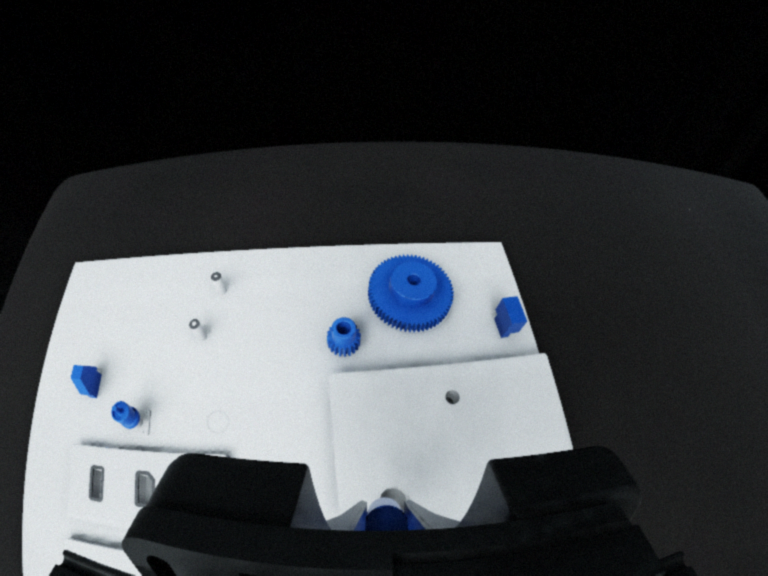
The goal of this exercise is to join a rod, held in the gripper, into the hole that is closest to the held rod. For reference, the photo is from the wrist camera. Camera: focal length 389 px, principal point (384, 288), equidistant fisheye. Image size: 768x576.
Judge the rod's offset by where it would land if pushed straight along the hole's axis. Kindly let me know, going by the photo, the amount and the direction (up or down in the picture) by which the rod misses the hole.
Down, 7.7 mm

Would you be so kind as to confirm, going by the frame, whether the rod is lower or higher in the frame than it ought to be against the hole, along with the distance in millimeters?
Lower, 7.7 mm

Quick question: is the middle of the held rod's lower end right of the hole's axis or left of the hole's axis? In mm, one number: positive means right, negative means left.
-8.6

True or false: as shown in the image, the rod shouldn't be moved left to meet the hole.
True

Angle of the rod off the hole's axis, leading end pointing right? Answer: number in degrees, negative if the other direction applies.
5

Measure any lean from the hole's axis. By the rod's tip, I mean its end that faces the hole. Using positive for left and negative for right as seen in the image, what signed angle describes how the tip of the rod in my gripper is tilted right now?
-5°

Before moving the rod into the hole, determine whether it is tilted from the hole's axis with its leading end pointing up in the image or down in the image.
up
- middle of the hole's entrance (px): (395, 500)
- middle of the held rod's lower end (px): (384, 513)
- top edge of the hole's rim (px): (395, 486)
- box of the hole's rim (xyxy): [380, 486, 410, 515]
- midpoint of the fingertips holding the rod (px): (383, 508)
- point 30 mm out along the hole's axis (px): (402, 497)
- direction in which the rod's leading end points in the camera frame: [-0.01, 0.46, 0.89]

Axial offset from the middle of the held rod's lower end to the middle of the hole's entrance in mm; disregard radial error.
Unclear from nearly end-on: probably 9 to 33 mm. A side view would settle it.
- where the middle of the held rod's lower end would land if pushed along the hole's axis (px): (379, 514)
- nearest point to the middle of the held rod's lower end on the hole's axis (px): (402, 498)
